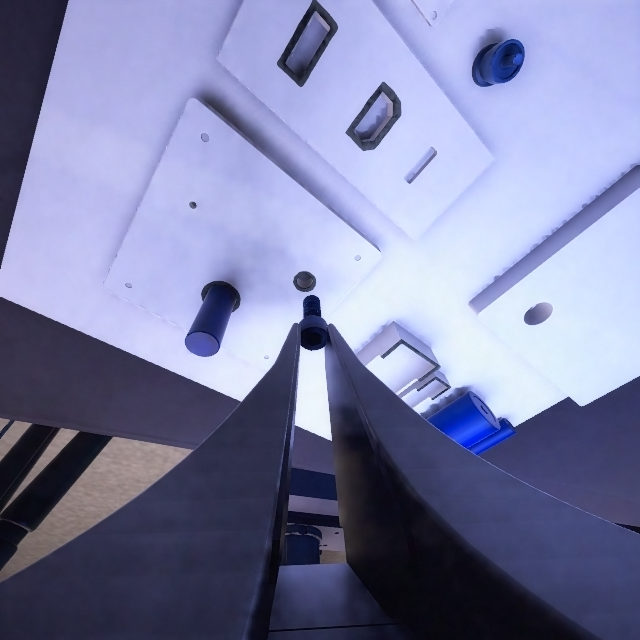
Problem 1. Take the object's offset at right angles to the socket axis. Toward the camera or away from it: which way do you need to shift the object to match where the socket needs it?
Away

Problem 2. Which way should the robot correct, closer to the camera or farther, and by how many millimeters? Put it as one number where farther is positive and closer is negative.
+5.8 mm

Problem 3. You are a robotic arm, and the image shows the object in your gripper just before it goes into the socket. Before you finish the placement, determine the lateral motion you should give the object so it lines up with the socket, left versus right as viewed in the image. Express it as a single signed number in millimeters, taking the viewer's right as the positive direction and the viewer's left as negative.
-3.1 mm

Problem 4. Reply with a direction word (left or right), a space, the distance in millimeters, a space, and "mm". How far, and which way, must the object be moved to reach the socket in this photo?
left 3.1 mm
